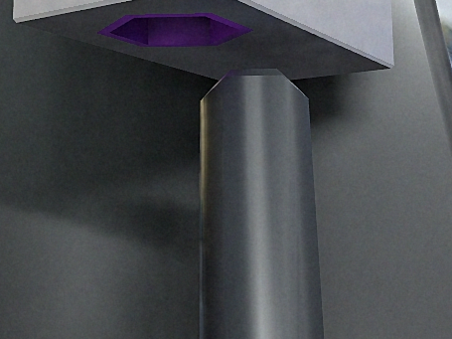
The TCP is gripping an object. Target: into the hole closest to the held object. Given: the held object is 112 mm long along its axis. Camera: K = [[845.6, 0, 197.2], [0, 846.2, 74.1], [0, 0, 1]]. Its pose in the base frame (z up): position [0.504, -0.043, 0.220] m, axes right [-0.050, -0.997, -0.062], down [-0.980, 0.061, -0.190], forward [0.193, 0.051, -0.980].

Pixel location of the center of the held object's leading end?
(253, 89)

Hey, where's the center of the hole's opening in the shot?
(174, 31)

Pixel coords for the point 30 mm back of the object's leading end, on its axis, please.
(258, 273)

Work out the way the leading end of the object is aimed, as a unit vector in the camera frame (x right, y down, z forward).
[0.01, -0.85, 0.53]

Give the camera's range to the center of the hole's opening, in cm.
12.9 cm

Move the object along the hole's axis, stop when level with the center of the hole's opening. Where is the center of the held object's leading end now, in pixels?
(253, 41)

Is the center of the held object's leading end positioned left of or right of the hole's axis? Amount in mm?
Right, 12 mm

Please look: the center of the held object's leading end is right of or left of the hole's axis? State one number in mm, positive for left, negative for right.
-12

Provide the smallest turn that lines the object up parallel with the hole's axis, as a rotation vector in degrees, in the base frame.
[-1, -21, -1]

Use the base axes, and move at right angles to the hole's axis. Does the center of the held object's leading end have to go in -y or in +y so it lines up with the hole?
+y

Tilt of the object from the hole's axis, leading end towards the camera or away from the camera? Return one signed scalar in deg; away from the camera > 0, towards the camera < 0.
21

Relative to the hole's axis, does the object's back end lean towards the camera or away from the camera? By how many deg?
Towards, 21 deg

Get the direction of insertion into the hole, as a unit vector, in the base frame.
[1.00, -0.05, 0.00]

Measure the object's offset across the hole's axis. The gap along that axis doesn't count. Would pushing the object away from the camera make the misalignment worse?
Yes

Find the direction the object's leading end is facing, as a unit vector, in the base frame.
[0.93, -0.04, -0.36]

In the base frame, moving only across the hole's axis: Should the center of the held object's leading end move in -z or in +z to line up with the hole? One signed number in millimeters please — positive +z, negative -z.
7

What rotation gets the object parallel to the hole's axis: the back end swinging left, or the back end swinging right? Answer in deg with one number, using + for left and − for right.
0
